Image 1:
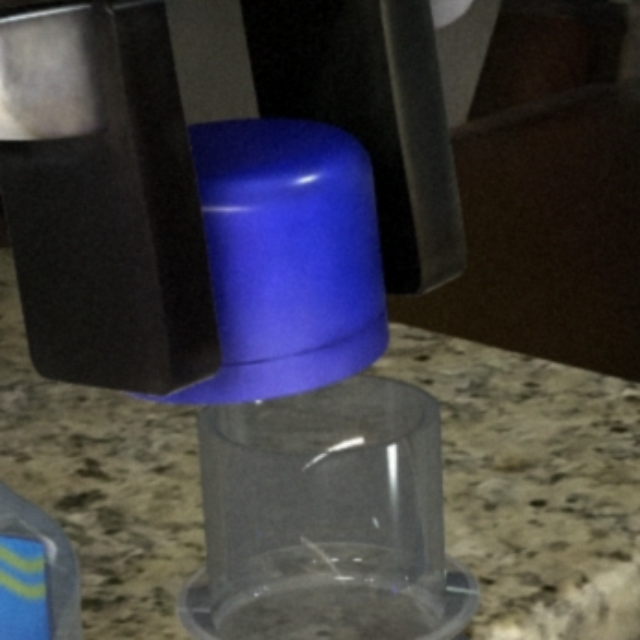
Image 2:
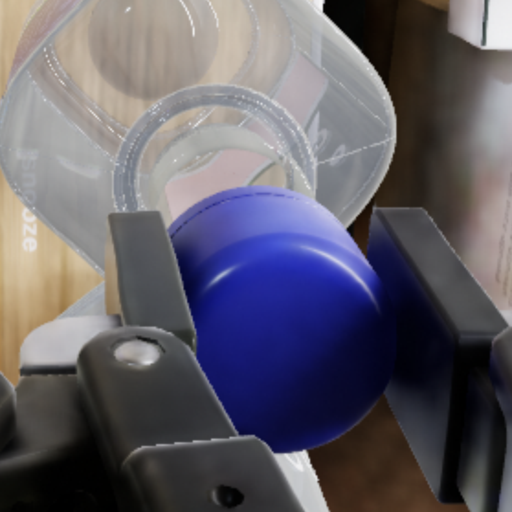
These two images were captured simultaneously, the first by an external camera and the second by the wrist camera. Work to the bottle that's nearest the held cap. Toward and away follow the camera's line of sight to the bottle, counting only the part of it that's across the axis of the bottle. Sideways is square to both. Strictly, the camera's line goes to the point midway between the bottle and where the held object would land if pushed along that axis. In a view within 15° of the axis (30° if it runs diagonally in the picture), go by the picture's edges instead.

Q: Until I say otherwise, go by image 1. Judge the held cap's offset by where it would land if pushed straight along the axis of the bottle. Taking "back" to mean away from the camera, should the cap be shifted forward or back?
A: forward
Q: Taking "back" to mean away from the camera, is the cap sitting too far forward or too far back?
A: too far back
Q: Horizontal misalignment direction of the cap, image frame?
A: left
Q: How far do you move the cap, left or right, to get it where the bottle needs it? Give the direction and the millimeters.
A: 7.4 mm right
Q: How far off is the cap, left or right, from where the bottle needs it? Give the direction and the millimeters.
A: 7.4 mm left
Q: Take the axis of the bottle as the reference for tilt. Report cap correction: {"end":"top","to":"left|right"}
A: {"end":"top","to":"right"}
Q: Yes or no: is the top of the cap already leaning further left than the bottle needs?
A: yes
